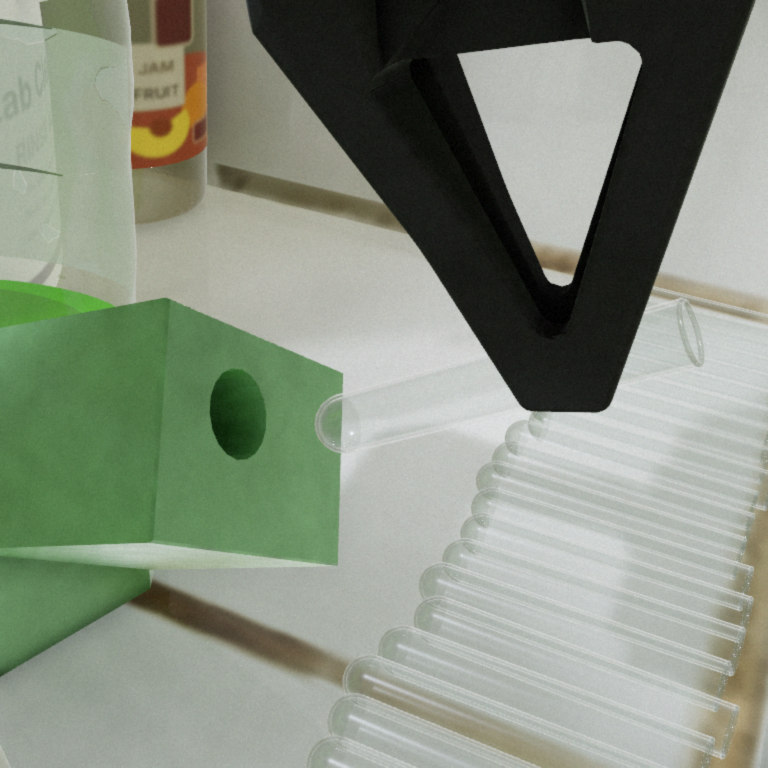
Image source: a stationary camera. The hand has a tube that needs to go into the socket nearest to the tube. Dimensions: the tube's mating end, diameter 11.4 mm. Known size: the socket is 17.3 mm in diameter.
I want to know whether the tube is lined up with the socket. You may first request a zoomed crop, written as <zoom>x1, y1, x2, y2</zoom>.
<zoom>110, 260, 500, 650</zoom>
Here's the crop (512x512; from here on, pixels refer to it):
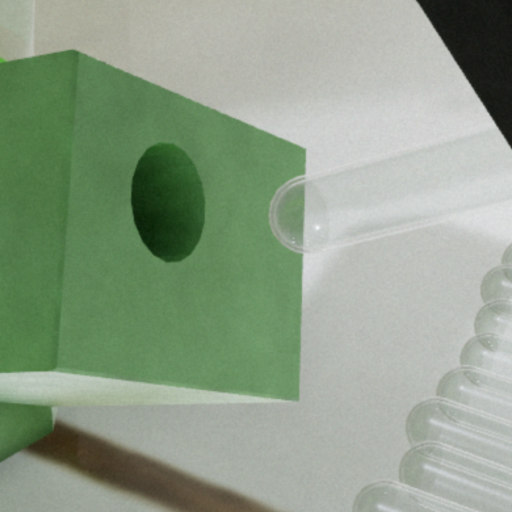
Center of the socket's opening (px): (169, 202)
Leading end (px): (276, 223)
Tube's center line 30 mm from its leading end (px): (456, 175)
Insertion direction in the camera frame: [-0.87, 0.10, 0.48]
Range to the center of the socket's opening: 19.5 cm
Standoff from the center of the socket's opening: 10.5 mm
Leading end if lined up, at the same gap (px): (230, 195)
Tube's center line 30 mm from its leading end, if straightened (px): (462, 205)
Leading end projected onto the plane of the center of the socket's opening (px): (217, 228)
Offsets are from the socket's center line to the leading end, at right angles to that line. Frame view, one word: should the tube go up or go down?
up
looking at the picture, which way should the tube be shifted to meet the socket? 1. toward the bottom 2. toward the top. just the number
2
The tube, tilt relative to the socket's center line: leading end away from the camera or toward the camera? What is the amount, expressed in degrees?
0°
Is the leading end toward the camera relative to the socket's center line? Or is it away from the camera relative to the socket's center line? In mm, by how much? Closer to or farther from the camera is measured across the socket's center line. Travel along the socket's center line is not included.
Away, 11.1 mm
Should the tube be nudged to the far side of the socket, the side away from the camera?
No
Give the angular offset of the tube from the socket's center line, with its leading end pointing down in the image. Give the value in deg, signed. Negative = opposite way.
8
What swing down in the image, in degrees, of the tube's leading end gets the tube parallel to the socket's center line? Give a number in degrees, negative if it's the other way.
-8
